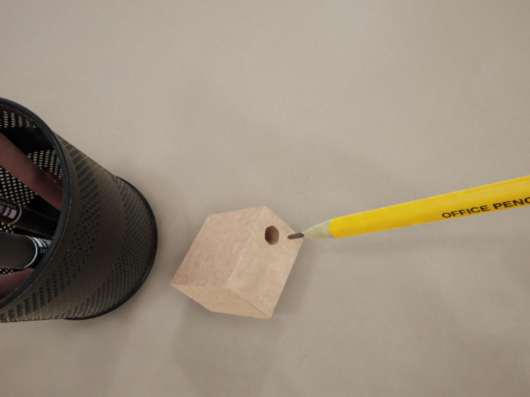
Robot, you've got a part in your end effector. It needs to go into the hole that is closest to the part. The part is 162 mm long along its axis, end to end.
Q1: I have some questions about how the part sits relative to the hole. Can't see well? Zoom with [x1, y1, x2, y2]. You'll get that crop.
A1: [230, 190, 330, 290]
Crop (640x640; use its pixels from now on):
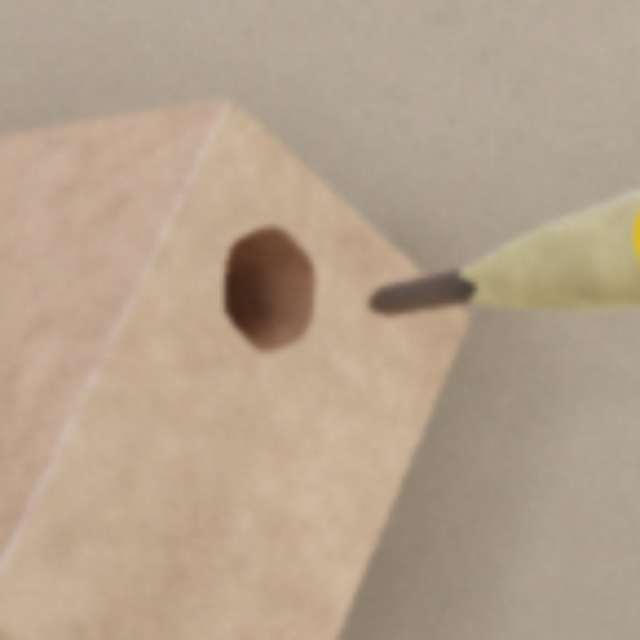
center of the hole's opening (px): (270, 288)
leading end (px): (373, 304)
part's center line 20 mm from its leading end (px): (606, 258)
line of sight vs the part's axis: 42.6°
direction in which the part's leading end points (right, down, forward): [-0.62, 0.20, 0.76]
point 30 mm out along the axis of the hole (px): (622, 258)
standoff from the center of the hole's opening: 8.5 mm
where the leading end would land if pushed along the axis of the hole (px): (282, 310)
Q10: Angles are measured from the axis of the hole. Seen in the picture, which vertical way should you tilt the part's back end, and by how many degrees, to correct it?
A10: Down, 4.6°
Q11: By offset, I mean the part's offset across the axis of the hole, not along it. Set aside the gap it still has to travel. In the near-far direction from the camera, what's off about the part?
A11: It's too far from the camera.
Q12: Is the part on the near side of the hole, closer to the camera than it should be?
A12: No
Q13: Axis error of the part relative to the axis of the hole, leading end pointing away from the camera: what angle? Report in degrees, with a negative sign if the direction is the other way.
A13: 1.3
